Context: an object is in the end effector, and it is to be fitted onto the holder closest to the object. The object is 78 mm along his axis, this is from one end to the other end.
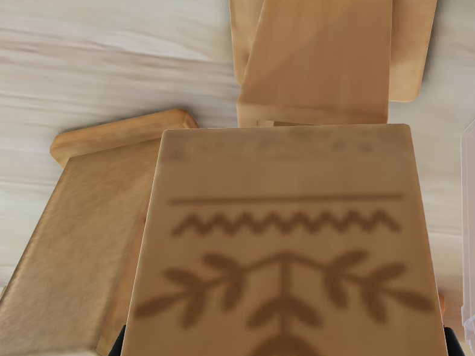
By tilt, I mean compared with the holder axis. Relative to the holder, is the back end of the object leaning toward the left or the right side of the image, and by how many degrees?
Toward the right side, 6.9 degrees
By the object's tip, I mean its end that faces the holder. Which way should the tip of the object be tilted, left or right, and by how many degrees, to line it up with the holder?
Right, 6.9 degrees
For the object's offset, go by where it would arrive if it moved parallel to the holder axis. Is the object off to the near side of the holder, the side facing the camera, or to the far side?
near
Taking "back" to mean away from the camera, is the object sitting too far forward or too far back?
too far forward
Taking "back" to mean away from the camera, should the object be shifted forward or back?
back
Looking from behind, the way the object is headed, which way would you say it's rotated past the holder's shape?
Counterclockwise.
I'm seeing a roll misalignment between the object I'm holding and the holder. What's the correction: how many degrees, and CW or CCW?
3.1° CW
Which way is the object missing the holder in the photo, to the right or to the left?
It's missing it to the left.
